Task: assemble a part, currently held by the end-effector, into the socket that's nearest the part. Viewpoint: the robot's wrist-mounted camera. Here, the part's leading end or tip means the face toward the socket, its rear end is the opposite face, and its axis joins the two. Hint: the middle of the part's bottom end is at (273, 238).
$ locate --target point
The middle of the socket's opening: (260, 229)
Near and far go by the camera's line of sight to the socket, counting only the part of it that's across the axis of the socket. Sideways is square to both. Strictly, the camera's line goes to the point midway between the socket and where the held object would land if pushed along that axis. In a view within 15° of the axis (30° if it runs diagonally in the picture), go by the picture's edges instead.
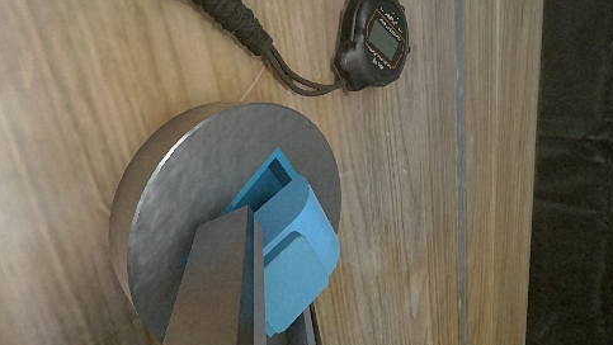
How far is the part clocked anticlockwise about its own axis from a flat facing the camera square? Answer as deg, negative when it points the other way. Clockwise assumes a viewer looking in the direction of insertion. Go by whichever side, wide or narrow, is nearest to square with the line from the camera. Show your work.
Across its leading end, its midline runs from (227, 280) to (313, 201)
Square to the camera, that would run from (234, 287) to (308, 193)
So it's rolled about 12° clockwise
Answer: -12
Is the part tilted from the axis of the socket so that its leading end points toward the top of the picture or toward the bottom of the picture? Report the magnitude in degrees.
7° up
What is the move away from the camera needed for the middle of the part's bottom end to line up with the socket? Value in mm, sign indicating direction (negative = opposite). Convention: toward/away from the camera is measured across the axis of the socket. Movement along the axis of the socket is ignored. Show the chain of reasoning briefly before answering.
Leading end at (273, 238), socket at (260, 229)
Gap along the axis ≈ 10.5 mm
Pushed straight in, it lands at (257, 230)
Its miss has a component of 1.9 px nearer to the camera
Scale that way ≈ 1.7 px/mm
Offset = 1.9 / 1.7 = 1.1 mm
Answer: 1.1
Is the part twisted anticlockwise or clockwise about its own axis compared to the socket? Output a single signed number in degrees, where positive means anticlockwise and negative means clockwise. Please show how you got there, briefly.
Across its leading end, its midline runs from (227, 280) to (313, 201)
Matched to the socket, that would run from (231, 285) to (311, 196)
So it's rolled about 7° clockwise
Answer: -7
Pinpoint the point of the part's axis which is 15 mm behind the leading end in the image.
(293, 256)
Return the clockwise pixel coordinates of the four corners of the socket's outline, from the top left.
(275, 156), (312, 207), (244, 303), (191, 258)
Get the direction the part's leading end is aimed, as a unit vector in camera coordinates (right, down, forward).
[-0.48, -0.16, 0.86]
